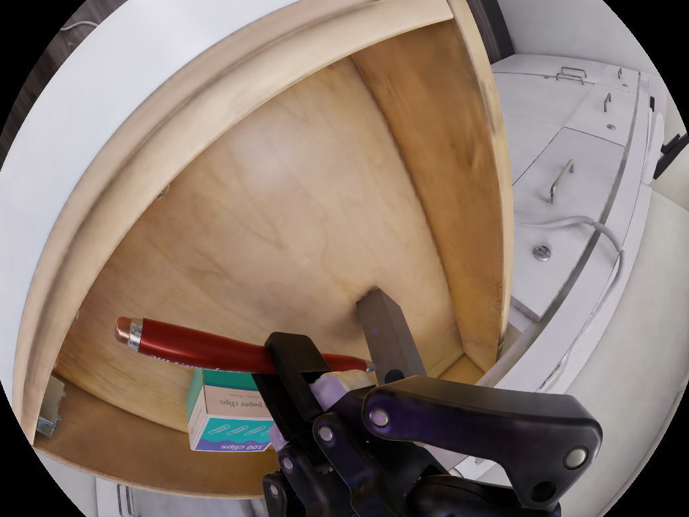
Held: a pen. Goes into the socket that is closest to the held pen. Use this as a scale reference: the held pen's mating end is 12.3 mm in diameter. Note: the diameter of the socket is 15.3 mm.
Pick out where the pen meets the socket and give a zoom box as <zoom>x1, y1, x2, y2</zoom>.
<zoom>310, 320, 410, 420</zoom>
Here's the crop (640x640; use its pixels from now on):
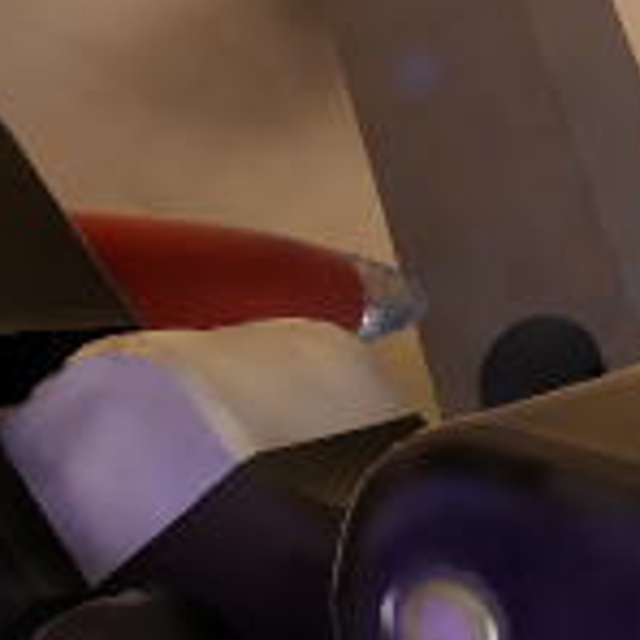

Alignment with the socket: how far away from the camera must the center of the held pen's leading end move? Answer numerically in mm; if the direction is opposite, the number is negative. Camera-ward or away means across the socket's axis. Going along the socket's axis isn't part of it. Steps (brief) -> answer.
Leading end at (411, 303), socket at (540, 381)
Gap along the axis ≈ 27.8 mm
Pushed straight in, it lands at (534, 346)
Its miss has a component of 17.6 px away from the camera
Scale that way ≈ 8.09 px/mm
Offset = 17.6 / 8.09 = 2.2 mm
Answer: -2.2

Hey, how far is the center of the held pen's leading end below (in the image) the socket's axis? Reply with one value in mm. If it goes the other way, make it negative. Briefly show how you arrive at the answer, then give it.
Leading end at (411, 303), socket at (540, 381)
Gap along the axis ≈ 27.8 mm
Pushed straight in, it lands at (534, 346)
Its miss has a component of 31.2 px up in the image
Scale that way ≈ 8.96 px/mm
Offset = 31.2 / 8.96 = 3.5 mm
Answer: -3.5

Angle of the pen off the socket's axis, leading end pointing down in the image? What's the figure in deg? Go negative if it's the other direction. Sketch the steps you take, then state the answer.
Leading end at (411, 303)
30 mm back along its center line: (217, 297)
If it were straight, that would be at (231, 235)
The difference has a component of 63.4 px down in the image
At about 11.99 px/mm, that's 63.4 / 11.99 = 5.3 mm
Its tail end leans asin(5.3 / 30) = 10° that way, so its leading end points up in the image
Answer: -10

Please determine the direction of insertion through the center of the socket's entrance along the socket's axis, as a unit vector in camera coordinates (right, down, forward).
[0.58, 0.51, 0.64]

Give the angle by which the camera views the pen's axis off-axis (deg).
31°
